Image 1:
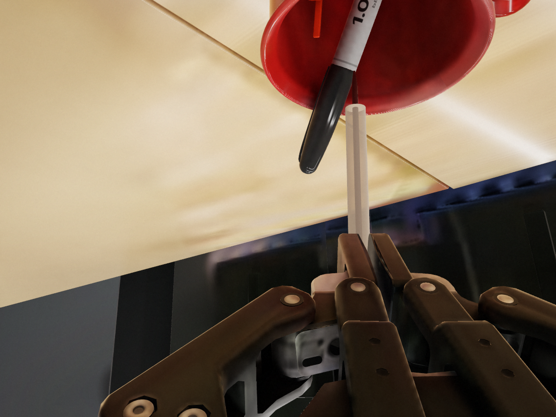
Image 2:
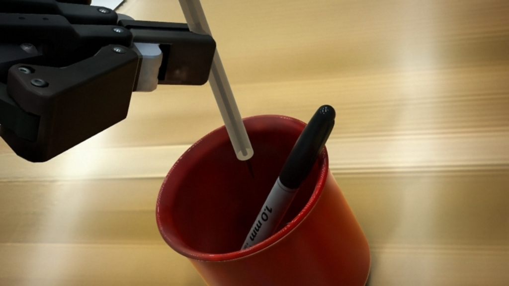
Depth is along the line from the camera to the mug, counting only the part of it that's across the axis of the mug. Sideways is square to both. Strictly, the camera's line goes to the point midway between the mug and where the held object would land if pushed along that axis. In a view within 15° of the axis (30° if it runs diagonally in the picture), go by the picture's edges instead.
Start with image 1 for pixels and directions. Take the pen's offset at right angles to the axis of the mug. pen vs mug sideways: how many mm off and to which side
7.7 mm, left
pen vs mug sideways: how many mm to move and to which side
7.7 mm, right
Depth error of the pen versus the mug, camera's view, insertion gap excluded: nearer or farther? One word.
farther
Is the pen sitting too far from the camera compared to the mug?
Yes
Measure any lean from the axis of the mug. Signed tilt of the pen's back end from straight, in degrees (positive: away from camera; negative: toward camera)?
+8°
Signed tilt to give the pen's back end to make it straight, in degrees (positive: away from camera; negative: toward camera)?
-8°
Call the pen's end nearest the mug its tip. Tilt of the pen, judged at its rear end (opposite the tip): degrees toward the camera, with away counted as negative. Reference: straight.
-8°
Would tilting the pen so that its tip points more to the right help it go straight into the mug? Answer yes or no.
no
